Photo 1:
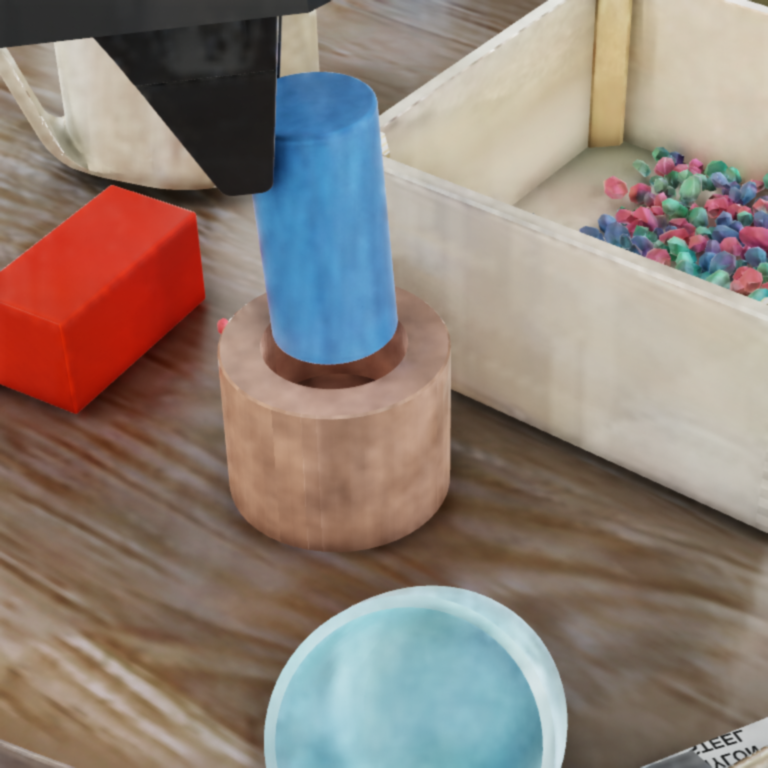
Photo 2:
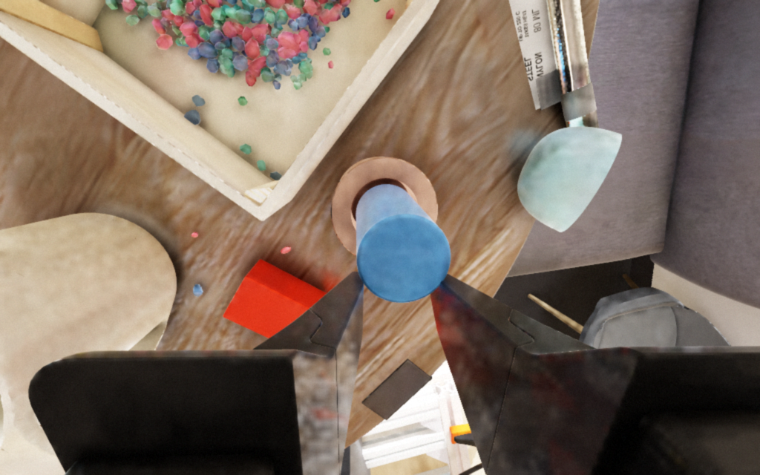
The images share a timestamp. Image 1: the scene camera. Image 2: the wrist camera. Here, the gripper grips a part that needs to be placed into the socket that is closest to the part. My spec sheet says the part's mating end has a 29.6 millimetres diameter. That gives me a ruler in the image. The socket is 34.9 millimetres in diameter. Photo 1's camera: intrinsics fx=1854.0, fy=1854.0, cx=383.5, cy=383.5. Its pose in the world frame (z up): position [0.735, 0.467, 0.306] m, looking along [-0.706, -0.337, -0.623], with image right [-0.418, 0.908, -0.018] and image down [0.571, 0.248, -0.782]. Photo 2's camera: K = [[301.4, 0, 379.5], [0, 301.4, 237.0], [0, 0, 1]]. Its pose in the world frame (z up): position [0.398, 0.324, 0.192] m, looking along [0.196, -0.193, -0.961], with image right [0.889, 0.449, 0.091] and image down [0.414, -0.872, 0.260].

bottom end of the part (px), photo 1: (335, 327)
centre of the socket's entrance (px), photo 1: (334, 343)
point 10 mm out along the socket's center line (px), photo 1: (332, 308)
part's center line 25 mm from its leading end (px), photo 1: (325, 238)
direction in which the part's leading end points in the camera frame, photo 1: [0.07, 0.79, 0.61]
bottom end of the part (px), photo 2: (385, 213)
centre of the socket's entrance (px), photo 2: (385, 213)
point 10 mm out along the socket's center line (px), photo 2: (387, 216)
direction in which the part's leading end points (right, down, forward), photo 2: [-0.08, -0.31, 0.95]
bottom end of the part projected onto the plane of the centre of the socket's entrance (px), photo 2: (384, 212)
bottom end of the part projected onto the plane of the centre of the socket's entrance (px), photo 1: (335, 342)
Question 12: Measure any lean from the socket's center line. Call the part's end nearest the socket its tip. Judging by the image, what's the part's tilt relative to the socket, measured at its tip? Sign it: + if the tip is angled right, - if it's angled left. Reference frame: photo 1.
3°
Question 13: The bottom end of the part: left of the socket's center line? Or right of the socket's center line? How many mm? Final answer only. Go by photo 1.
0.4 mm right
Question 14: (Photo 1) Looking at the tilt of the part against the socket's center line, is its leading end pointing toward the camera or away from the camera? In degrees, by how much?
1 degree toward
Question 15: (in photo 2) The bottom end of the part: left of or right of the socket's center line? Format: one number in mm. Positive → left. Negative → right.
0.2
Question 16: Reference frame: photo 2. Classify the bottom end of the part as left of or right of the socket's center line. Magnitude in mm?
0.2 mm left
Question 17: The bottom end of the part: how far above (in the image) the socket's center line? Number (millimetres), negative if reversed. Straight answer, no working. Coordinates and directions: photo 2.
0.4
